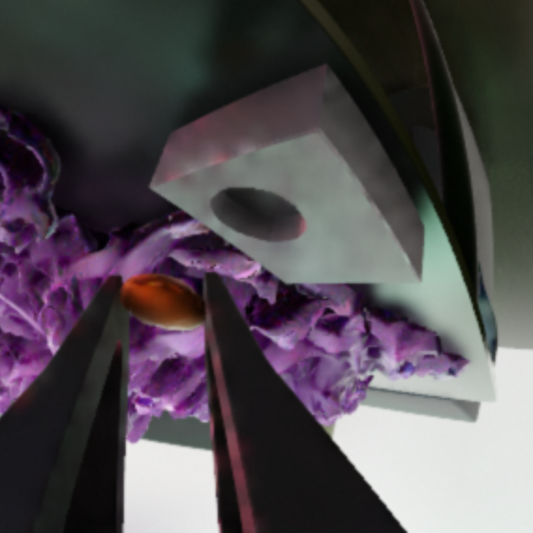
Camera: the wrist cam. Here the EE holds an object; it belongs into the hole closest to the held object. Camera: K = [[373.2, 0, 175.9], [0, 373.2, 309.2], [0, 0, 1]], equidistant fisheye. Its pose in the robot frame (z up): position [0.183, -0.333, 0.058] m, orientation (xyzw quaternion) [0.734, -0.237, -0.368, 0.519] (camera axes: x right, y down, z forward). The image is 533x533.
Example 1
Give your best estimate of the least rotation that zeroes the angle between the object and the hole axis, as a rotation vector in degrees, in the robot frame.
[-1, -2, 0]
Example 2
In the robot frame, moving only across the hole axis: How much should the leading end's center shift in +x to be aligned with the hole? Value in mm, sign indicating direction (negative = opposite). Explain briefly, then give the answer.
Move right ≈ 15.5 mm, along [0.64, -0.77, 0.00]
Move away from the camera ≈ -10.3 mm, along [-0.77, -0.64, 0.00]
x: 15.5 × 0.64 + -10.3 × -0.77 = 17.9 mm
=> +17.9
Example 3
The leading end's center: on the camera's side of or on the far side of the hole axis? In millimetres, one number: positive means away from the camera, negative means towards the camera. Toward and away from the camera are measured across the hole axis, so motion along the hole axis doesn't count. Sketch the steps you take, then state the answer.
Leading end at (171, 277), hole at (258, 217)
Gap along the axis ≈ 16.9 mm
Pushed straight in, it lands at (190, 217)
Its miss has a component of 18.9 px away from the camera
Scale that way ≈ 1.85 px/mm
Offset = 18.9 / 1.85 = 10.2 mm
=> +10.2
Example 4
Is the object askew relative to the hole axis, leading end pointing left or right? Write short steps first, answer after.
Leading end at (171, 277)
10 mm back along its center line: (159, 317)
If it were straight, that would be at (158, 317)
The difference has a component of 1.4 px right
At about 4.26 px/mm, that's 1.4 / 4.26 = 0.3 mm
Its rear end leans asin(0.3 / 10) = 2° that way, so its leading end points left
=> Left
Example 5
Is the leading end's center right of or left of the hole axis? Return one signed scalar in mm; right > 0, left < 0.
-15.5
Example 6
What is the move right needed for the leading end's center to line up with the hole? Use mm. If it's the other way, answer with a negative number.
+15.5
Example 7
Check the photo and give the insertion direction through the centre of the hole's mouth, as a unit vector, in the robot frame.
[0.00, 0.00, -1.00]
